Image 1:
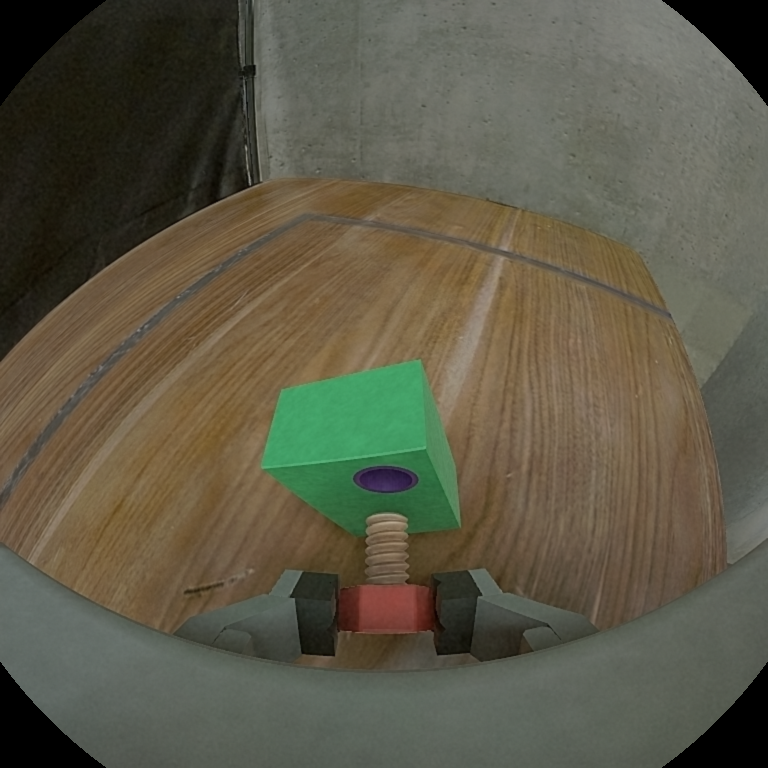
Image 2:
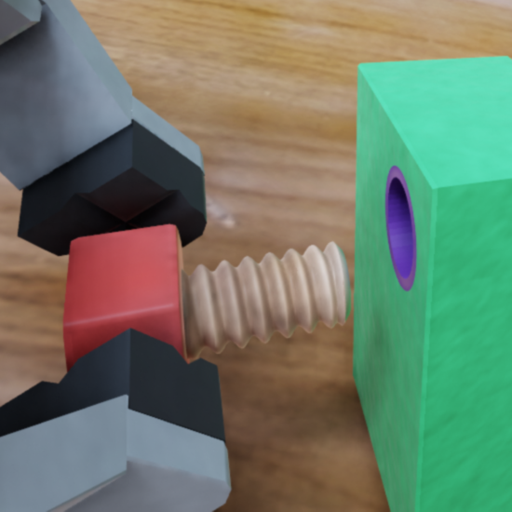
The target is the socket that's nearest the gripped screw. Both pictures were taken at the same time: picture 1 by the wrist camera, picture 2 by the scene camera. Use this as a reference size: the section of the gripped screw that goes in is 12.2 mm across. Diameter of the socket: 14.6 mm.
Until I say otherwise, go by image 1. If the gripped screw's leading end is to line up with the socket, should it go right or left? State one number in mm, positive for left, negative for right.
0.5

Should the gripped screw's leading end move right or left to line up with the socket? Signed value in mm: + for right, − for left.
-0.5

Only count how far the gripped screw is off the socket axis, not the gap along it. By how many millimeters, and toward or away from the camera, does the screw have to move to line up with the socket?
10.0 mm toward the camera.

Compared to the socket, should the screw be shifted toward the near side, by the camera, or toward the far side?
Toward the near side, 10.0 mm.
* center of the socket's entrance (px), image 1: (385, 480)
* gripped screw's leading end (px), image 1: (386, 517)
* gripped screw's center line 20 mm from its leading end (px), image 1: (387, 584)
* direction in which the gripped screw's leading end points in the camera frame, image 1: [0.00, -0.75, 0.67]
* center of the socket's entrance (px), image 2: (399, 227)
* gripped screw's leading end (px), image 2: (343, 281)
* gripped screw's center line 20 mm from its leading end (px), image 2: (195, 311)
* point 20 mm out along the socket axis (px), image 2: (252, 249)
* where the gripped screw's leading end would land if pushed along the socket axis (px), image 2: (393, 273)
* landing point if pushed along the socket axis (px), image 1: (387, 494)
